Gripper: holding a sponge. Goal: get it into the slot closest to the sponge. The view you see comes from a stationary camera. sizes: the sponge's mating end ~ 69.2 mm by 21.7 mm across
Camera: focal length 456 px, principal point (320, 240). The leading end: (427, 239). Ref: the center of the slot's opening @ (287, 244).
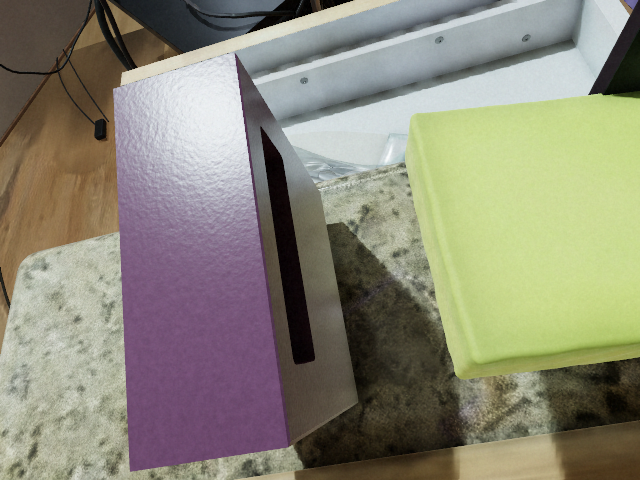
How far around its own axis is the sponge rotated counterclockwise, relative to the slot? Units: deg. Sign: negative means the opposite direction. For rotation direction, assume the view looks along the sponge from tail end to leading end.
-13
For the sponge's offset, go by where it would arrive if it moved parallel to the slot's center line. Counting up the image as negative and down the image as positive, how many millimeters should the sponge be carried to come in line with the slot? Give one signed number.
-7.3 mm
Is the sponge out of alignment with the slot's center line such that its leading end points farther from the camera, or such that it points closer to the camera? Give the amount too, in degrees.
Closer, 8°
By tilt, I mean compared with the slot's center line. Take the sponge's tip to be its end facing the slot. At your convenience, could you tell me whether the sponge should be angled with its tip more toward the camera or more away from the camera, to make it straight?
Away
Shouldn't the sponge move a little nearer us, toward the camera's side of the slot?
No
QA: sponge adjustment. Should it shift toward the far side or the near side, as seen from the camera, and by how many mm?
Far side, 22.4 mm
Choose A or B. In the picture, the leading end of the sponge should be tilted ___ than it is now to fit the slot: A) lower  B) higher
A
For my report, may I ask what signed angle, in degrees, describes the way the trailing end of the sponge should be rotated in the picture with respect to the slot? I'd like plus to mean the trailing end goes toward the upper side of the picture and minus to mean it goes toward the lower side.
+6°
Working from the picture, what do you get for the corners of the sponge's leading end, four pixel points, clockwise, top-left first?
(406, 111), (469, 360), (450, 382), (400, 160)
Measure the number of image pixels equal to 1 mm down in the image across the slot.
3.2
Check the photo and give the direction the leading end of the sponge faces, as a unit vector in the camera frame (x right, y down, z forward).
[-0.99, 0.12, 0.02]
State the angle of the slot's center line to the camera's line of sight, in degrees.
77°
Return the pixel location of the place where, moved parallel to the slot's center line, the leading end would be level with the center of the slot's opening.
(274, 273)
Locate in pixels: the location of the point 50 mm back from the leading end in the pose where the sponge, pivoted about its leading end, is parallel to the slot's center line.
(638, 193)
